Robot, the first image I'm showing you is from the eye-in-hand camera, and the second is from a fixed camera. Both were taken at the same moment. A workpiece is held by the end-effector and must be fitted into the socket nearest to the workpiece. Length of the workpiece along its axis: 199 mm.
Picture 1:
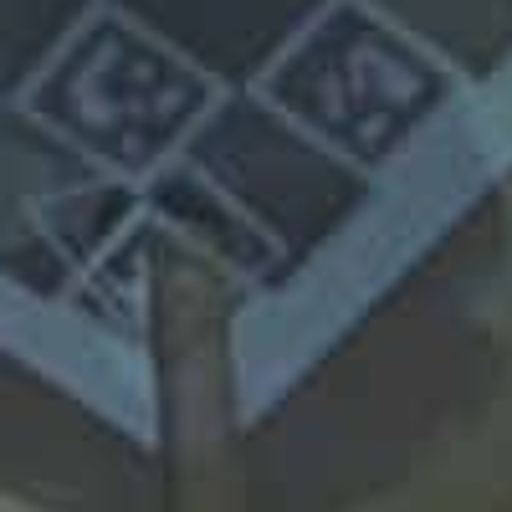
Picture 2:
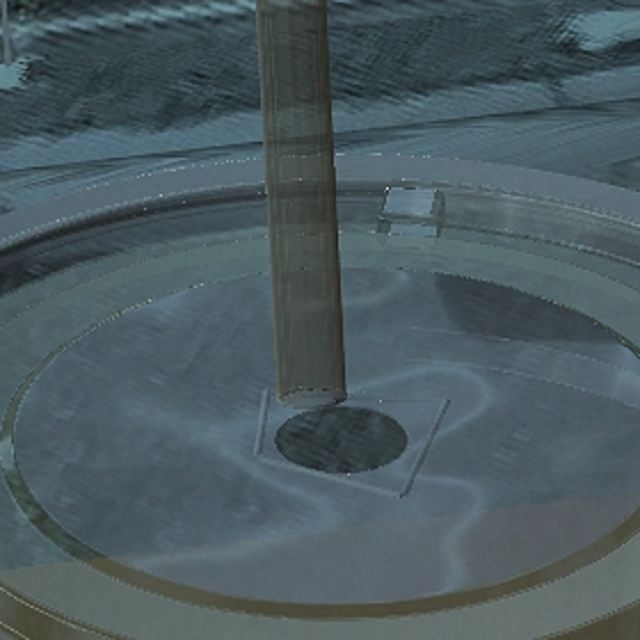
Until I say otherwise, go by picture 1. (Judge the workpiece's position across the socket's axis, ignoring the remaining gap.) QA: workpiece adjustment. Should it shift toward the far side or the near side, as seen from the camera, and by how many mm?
Far side, 3 mm
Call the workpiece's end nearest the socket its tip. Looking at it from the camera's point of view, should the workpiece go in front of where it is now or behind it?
behind
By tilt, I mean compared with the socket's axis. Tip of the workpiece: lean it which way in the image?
Right
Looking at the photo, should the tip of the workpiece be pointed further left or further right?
It should be pointed further right.
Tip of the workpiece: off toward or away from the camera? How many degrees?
Toward, 5°
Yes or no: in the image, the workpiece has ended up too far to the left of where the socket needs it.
No
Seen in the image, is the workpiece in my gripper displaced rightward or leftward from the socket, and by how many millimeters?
Rightward, 3 mm
